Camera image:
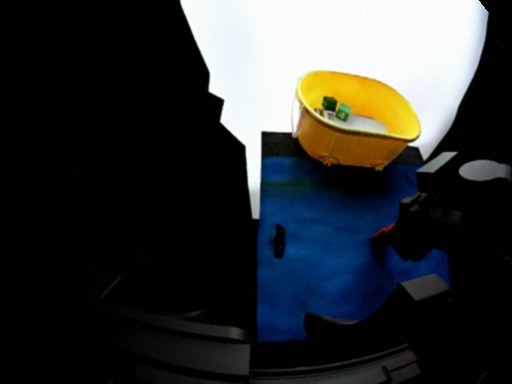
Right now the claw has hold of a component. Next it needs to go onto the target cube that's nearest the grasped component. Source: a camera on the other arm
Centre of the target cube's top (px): (384, 237)
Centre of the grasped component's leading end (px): (385, 237)
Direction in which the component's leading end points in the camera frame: [0.05, 0.49, 0.87]
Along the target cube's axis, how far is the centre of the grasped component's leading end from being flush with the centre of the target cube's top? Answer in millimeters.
Can't tell exactly at this size: about 0 to 38 mm. A closer look would settle it.
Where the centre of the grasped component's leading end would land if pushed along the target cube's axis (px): (384, 238)
